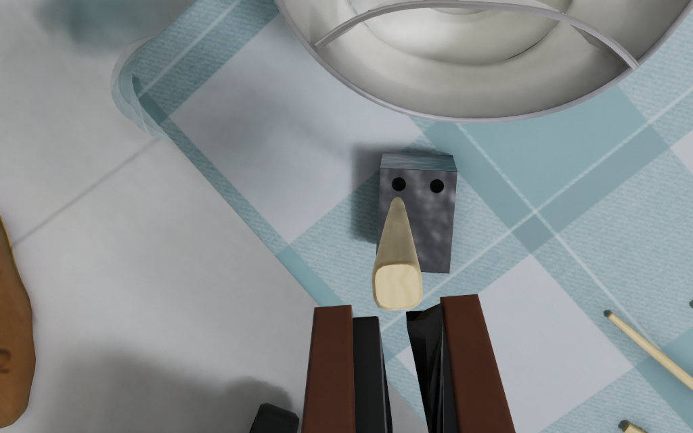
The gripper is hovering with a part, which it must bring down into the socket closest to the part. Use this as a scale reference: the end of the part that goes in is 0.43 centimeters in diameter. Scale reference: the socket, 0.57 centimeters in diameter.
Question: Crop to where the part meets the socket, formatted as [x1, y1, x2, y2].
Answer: [360, 130, 460, 230]
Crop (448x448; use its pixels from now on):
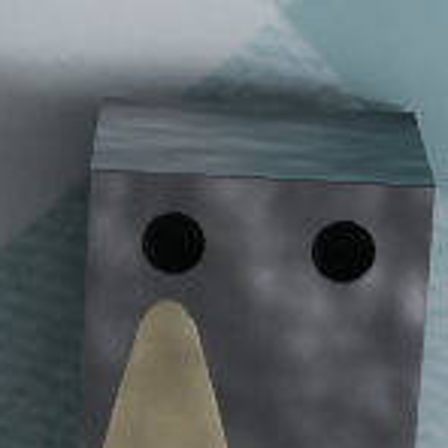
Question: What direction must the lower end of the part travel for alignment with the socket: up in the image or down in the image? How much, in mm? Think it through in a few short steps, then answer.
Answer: Leading end at (167, 320), socket at (173, 243)
Gap along the axis ≈ 20.9 mm
Pushed straight in, it lands at (170, 260)
Its miss has a component of 16.8 px down in the image
Scale that way ≈ 10.92 px/mm
Offset = 16.8 / 10.92 = 1.5 mm
Answer: up, 1.5 mm
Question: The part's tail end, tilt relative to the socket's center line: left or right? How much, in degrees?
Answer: 0°
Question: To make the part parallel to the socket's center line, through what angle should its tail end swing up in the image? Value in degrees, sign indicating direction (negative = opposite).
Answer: -12
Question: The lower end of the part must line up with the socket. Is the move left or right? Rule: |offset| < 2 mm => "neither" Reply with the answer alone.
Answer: neither
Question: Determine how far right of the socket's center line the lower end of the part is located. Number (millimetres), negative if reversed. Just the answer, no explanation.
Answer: -0.3
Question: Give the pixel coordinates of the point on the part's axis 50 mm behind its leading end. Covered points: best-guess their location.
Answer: (167, 350)
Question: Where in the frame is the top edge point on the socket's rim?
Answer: (174, 212)
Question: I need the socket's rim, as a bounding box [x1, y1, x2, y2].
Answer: [141, 212, 205, 274]
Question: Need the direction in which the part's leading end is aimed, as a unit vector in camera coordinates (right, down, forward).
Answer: [0.07, -0.06, 1.00]
